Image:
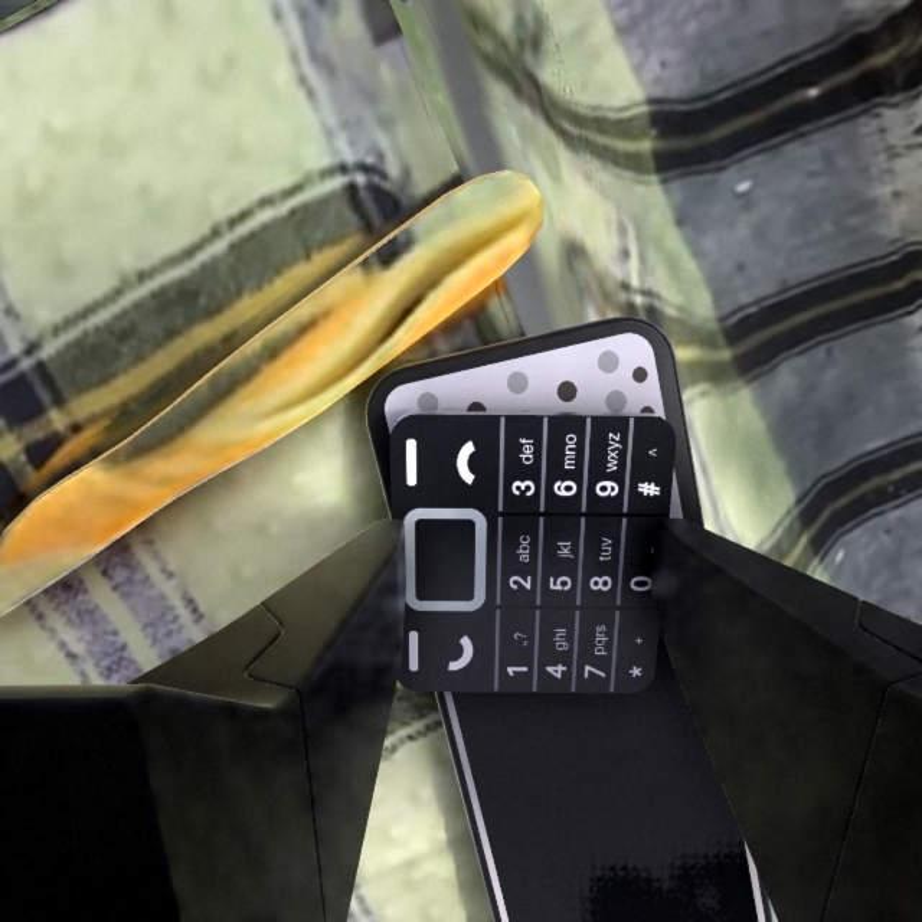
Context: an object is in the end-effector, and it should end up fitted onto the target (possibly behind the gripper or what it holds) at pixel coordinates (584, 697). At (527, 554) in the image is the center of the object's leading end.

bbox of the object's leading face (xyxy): [391, 410, 673, 684]
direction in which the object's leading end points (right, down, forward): [0.00, -0.27, 0.96]
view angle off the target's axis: 31°
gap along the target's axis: 2.9 mm
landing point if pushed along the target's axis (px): (525, 549)

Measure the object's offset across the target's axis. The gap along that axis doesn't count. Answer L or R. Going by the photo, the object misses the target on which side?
L

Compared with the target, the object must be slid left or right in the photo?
Right

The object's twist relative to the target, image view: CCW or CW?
CW

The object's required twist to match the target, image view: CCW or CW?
CCW

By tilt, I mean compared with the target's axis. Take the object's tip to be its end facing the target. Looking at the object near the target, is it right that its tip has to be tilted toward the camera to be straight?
No

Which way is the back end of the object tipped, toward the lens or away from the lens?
Away from the lens

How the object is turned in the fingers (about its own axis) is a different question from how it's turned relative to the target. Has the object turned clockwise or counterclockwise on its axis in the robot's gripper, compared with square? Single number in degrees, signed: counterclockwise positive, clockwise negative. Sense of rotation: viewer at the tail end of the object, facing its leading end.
-1

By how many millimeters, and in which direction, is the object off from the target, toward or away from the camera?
28.0 mm toward the camera

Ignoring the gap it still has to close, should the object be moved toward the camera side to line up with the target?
No
